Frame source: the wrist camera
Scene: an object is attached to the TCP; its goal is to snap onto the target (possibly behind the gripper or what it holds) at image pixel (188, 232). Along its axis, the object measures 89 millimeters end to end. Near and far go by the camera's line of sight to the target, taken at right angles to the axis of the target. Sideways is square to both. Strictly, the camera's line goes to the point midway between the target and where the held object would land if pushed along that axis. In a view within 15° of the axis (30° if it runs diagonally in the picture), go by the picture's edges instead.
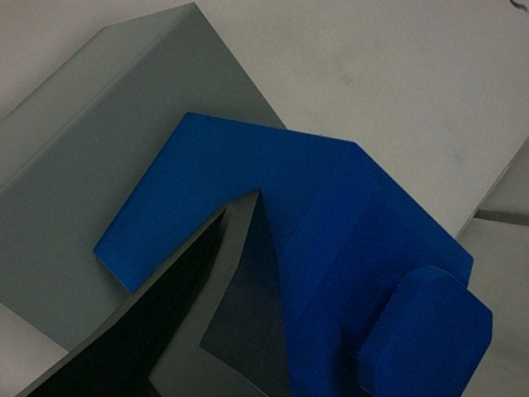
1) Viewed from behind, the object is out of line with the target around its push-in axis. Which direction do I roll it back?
Clockwise
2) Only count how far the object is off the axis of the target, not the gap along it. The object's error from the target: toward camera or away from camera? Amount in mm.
Away from camera, 1.1 mm.
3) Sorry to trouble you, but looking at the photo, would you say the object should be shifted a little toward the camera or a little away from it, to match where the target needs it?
toward
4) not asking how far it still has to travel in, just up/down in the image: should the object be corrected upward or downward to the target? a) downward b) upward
a
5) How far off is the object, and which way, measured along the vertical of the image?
4.5 mm toward the top
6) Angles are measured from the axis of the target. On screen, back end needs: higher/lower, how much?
Higher, 3°
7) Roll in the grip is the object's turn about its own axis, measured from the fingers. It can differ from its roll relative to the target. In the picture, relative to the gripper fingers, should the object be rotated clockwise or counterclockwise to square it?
It should be rotated clockwise.
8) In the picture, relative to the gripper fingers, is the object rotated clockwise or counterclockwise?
It's rotated counterclockwise.
